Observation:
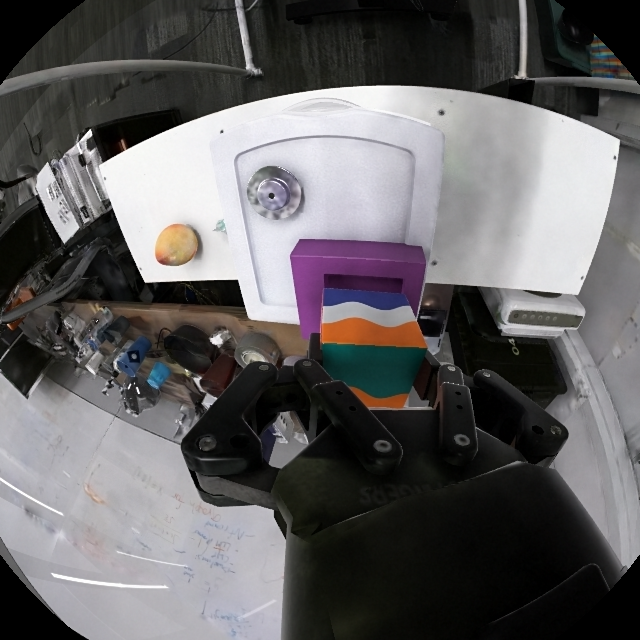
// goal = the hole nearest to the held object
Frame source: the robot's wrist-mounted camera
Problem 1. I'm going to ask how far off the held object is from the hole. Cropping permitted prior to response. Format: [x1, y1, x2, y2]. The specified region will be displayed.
[210, 240, 440, 470]
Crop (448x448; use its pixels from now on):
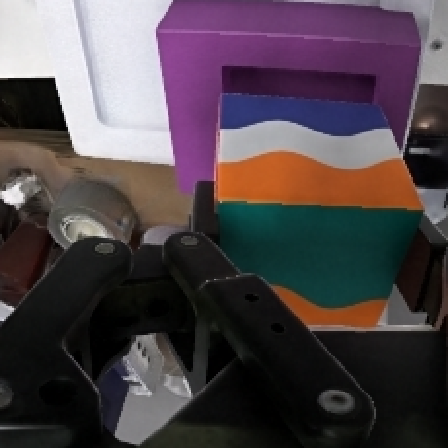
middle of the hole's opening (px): (298, 133)
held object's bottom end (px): (291, 164)
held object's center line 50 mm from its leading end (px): (305, 262)
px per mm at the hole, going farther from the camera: 1.9
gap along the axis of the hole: 27.4 mm
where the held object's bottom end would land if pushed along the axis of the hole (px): (297, 119)
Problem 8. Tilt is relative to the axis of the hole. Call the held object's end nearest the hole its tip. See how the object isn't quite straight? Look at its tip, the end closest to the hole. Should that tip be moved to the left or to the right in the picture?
Right
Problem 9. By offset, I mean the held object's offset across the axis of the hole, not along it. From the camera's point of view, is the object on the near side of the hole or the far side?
The near side.
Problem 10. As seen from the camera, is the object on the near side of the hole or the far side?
near
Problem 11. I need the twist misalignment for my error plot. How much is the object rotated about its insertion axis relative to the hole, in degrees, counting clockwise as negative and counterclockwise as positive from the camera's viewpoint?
-6°
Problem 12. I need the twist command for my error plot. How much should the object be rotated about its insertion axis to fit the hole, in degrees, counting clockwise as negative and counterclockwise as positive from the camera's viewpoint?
6°
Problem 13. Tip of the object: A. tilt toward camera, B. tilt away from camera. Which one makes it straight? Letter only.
A
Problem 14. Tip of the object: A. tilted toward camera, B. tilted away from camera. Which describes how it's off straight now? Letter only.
B
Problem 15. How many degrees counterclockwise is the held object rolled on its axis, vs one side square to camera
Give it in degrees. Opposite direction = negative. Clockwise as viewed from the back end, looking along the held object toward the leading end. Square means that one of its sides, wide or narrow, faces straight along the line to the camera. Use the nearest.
-15
